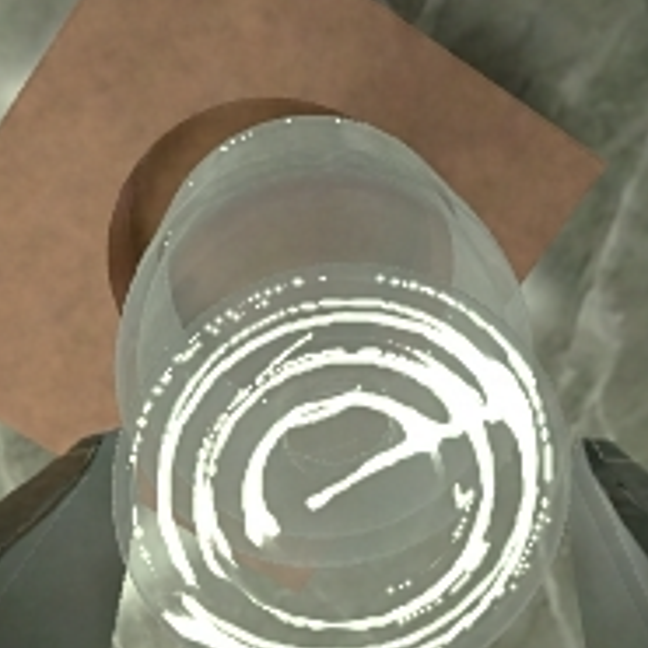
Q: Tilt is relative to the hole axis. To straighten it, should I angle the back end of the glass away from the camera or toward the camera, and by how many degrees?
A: Away from the camera, 2.2 degrees
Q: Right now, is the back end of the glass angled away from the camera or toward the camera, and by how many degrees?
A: Toward the camera, 2.2 degrees
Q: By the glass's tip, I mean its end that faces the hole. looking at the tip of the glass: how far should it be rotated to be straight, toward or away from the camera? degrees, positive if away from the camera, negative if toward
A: -2.2°
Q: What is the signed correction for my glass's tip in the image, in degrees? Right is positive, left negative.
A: 2.0°
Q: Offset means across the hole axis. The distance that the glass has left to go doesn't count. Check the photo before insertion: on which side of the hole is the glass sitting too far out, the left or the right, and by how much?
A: The right, 9.3 mm
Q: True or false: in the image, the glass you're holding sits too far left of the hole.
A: False
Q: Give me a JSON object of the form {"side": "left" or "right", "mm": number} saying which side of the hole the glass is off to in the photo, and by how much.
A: {"side": "right", "mm": 9.3}
